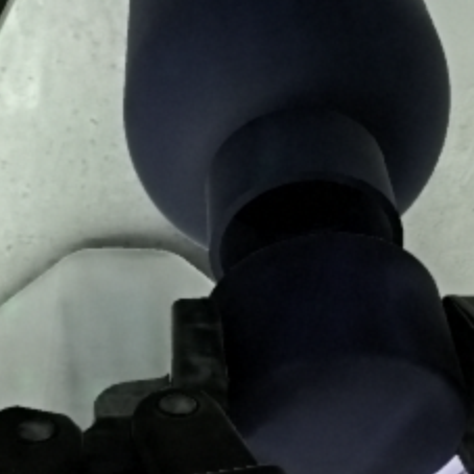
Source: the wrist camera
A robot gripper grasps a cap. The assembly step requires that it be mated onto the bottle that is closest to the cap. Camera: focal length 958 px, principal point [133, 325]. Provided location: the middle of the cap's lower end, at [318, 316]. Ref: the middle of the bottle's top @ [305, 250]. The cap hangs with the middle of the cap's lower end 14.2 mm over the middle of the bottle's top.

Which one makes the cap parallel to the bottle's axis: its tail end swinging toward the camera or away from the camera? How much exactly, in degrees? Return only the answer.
3° toward

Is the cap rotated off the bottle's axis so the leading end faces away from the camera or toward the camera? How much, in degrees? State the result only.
3° toward

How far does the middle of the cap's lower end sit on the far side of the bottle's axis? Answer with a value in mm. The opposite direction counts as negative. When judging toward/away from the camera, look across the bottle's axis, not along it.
+4

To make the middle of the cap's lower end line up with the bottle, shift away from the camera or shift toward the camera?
Toward

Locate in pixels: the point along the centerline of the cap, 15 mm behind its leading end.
[329, 380]

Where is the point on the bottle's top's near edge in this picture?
[292, 172]

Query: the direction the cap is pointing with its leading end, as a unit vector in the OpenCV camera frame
[0.01, -0.74, 0.68]

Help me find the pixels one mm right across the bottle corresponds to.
5.4

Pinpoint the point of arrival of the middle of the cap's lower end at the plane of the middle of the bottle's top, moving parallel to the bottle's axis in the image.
[310, 265]
